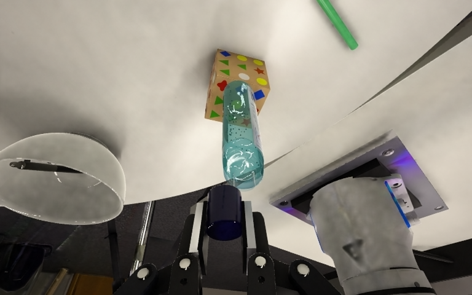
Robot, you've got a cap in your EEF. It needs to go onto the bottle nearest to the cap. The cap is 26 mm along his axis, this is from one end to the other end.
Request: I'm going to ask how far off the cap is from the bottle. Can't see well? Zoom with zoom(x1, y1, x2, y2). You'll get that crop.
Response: zoom(170, 160, 290, 280)
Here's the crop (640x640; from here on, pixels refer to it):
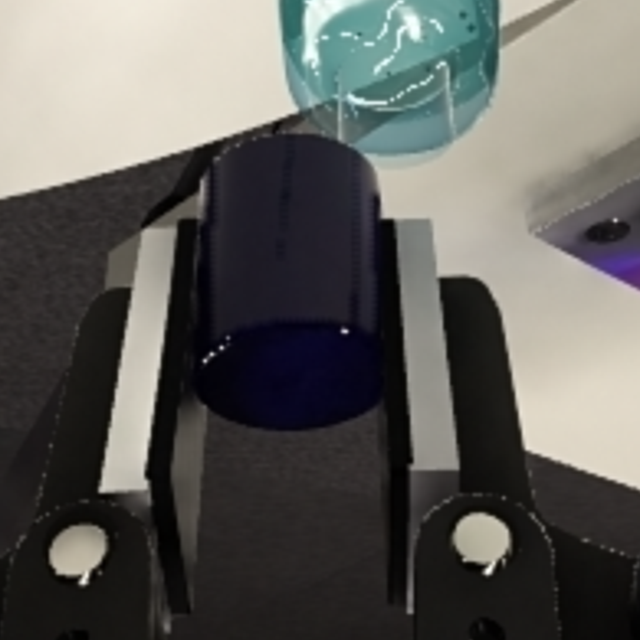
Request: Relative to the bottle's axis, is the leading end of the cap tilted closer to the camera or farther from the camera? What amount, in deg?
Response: 6 deg farther
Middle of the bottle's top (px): (389, 76)
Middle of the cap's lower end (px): (290, 188)
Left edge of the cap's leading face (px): (200, 194)
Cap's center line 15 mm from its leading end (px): (292, 292)
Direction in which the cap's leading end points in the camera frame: [-0.06, -0.65, 0.76]
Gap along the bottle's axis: 1.73 cm
